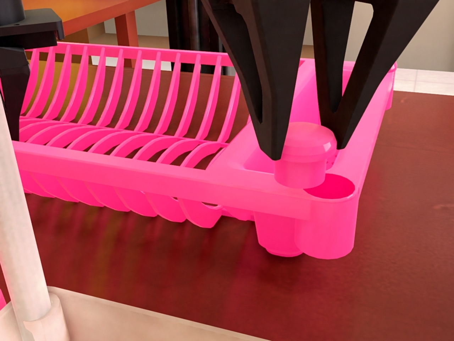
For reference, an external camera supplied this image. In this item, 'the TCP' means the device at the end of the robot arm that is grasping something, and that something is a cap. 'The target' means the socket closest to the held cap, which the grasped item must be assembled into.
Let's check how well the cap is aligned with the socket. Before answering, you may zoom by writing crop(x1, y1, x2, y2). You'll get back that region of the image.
crop(210, 100, 400, 290)
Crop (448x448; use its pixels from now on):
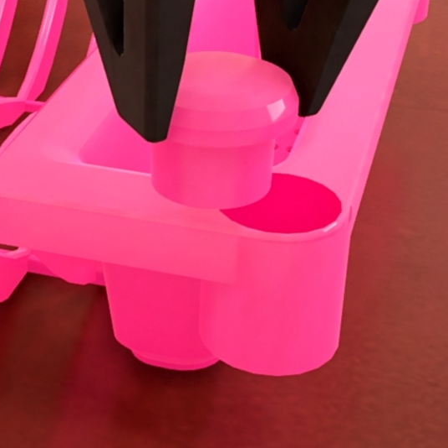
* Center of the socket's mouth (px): [277, 202]
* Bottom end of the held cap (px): [210, 180]
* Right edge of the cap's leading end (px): [271, 184]
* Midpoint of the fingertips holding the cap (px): [217, 118]
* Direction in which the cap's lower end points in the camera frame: [0.02, 0.89, 0.45]
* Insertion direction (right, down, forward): [0.03, 0.89, 0.46]
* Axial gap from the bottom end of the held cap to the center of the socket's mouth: 9.0 mm
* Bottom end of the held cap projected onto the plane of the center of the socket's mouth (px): [208, 222]
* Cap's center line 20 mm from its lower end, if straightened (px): [214, 80]
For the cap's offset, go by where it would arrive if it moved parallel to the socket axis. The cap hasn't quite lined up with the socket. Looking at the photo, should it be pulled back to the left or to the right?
It should be pulled back to the right.
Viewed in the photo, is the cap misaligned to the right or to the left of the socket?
Left
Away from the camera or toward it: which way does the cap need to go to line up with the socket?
away
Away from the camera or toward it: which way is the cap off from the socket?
toward
